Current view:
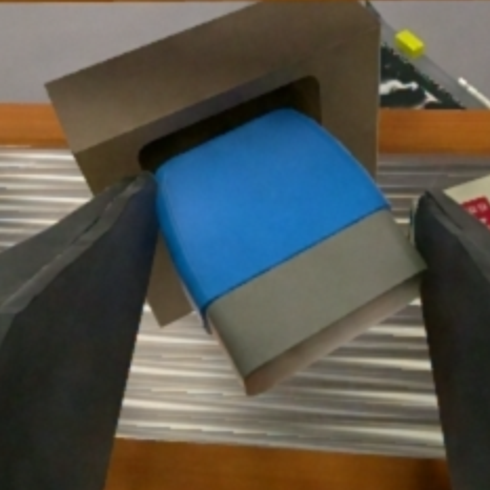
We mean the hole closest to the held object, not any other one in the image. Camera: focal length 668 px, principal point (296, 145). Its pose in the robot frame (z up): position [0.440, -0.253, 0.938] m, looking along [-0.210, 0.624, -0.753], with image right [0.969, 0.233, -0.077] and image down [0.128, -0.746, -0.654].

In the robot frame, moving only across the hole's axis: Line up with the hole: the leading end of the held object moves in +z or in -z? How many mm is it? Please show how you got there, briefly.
Move right ≈ 3.9 mm, along [0.73, 0.65, 0.22]
Move away from the camera ≈ 0.1 mm, along [0.17, 0.15, -0.97]
z: 3.9 × 0.22 + 0.1 × -0.97 = 0.8 mm
Answer: +z, 0.8 mm
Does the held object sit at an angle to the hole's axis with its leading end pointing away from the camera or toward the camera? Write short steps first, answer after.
If it were straight, the held object would be seen about 50° from end-on
It's seen about 59° from end-on
Its back end leans 59 - 50 = 9° away from the camera, so its leading end points toward the camera
Answer: Toward
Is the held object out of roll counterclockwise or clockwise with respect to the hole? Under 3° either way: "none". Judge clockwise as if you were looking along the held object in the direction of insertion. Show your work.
Across its leading end, its midline runs from (155, 186) to (291, 120)
Matched to the hole, that would run from (155, 185) to (291, 120)
So it's rolled about 0°
Answer: none
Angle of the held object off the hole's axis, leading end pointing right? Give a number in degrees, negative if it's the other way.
0
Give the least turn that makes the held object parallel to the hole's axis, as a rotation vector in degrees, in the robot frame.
[-6, -6, -2]
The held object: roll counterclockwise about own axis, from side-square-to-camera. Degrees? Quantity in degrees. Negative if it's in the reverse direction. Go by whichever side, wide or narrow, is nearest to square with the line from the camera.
-12
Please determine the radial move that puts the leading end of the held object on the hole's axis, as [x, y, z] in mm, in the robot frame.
[2.9, 2.6, 0.7]
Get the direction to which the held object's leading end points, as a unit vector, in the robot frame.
[-0.68, 0.71, 0.15]
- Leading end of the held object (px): (225, 152)
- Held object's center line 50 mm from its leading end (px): (337, 328)
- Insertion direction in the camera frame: [-0.47, -0.64, 0.61]
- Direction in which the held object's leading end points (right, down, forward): [-0.51, -0.72, 0.48]
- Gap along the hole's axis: 1.8 mm
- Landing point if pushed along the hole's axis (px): (222, 147)
